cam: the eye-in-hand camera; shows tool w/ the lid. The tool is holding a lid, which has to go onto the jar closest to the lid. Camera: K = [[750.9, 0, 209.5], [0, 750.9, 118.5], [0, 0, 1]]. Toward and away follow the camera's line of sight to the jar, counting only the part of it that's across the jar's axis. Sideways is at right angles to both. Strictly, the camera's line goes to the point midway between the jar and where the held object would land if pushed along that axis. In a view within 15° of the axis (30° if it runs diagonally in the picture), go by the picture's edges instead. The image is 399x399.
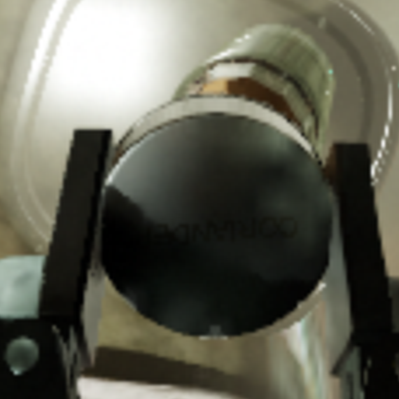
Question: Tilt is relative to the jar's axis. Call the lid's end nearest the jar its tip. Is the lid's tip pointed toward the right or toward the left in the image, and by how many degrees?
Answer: Toward the left, 10°
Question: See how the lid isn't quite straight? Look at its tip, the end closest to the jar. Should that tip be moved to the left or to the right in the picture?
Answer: Right
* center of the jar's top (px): (233, 147)
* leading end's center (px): (214, 202)
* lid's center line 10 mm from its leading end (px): (214, 221)
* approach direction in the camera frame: [0.20, -0.23, 0.95]
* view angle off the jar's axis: 18°
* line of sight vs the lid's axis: 20°
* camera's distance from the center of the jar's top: 18.0 cm
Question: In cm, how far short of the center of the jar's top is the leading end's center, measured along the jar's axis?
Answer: Unclear from this far: roughly 1.70 to 3.60 cm. A closer look would settle it.
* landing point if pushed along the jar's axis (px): (240, 155)
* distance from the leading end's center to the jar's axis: 0.27 cm
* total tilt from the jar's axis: 11°
